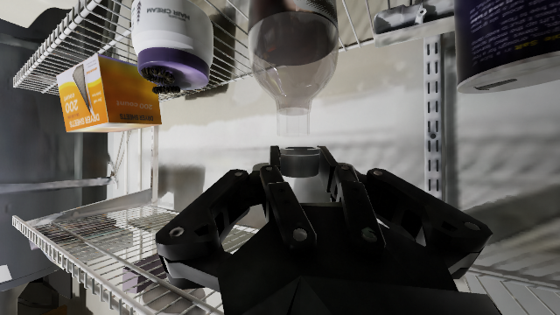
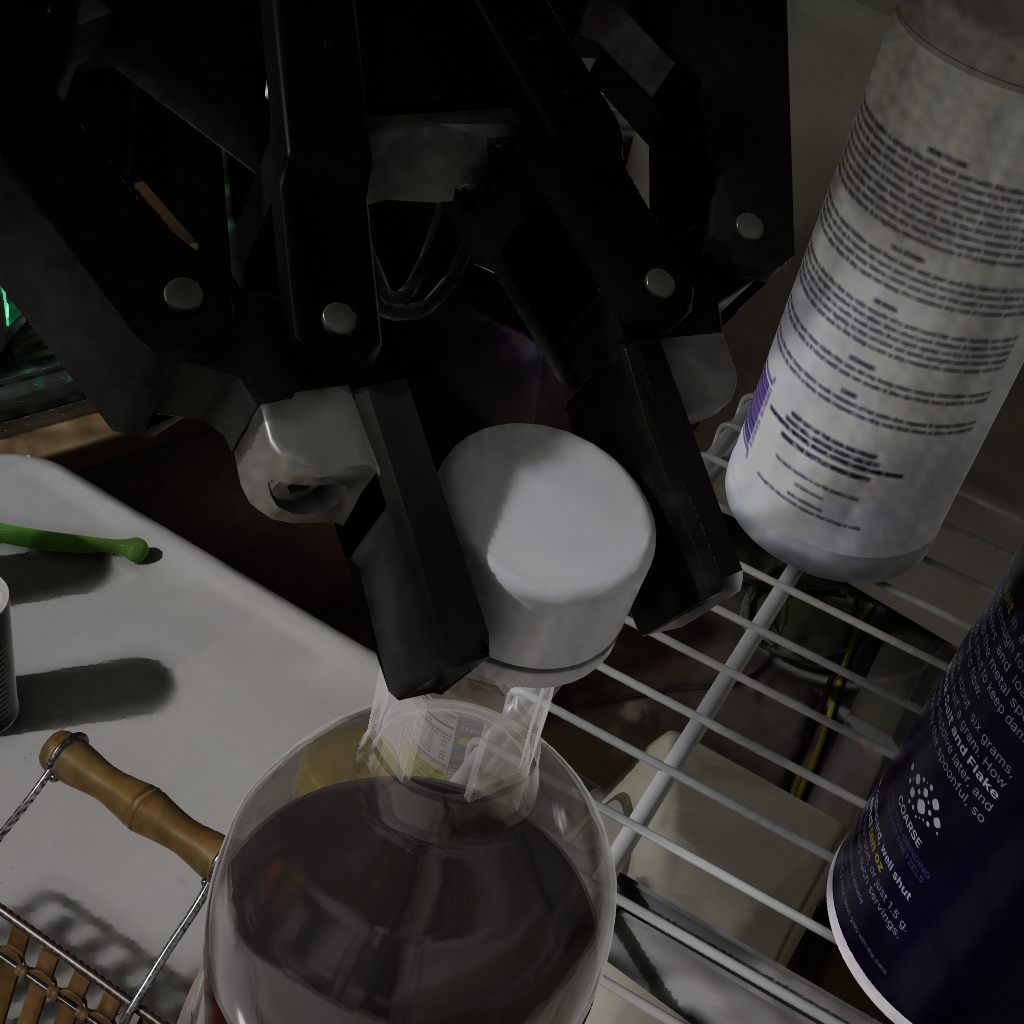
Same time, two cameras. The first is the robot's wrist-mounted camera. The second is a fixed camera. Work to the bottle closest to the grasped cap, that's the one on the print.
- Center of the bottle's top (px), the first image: [293, 135]
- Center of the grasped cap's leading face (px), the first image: [300, 147]
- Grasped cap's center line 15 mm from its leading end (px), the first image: [300, 167]
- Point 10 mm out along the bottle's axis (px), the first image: [293, 148]
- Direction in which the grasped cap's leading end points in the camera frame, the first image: [-0.01, -0.99, -0.12]
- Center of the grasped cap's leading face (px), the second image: [513, 594]
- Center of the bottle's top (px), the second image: [473, 655]
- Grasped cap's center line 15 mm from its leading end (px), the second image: [541, 528]
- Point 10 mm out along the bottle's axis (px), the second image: [485, 607]
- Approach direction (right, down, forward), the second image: [-0.18, 0.73, 0.66]
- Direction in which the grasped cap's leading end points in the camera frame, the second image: [-0.26, 0.63, 0.73]
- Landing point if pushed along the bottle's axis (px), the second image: [501, 641]
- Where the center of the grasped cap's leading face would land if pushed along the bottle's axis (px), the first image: [300, 135]

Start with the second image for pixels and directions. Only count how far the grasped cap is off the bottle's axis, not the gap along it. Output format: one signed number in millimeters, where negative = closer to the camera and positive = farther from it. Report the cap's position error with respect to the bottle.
4

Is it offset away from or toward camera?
Away

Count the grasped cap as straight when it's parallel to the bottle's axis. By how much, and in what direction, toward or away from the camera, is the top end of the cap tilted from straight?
5.9° toward the camera

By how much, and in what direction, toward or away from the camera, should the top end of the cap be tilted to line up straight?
5.9° away from the camera

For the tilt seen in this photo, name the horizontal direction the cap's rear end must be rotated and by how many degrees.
Left, 5.7°

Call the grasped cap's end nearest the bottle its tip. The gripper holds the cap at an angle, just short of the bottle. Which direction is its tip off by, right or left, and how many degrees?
Left, 5.7 degrees

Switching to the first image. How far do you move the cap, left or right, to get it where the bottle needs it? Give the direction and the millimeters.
5 mm left
